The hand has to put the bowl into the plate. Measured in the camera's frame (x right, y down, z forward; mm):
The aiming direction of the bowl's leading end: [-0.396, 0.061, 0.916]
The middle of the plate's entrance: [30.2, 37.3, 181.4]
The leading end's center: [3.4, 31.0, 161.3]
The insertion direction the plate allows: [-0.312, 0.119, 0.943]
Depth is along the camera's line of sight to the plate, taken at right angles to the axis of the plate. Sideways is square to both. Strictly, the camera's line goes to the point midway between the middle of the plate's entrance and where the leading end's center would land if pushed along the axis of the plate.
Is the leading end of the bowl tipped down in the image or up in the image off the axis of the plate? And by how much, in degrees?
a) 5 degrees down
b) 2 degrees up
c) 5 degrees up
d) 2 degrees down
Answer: b

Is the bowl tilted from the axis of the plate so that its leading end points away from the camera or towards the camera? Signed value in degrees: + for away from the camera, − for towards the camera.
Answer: -6

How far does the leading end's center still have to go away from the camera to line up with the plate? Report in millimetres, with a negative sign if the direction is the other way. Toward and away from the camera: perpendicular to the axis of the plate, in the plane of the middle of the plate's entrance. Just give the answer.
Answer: +32
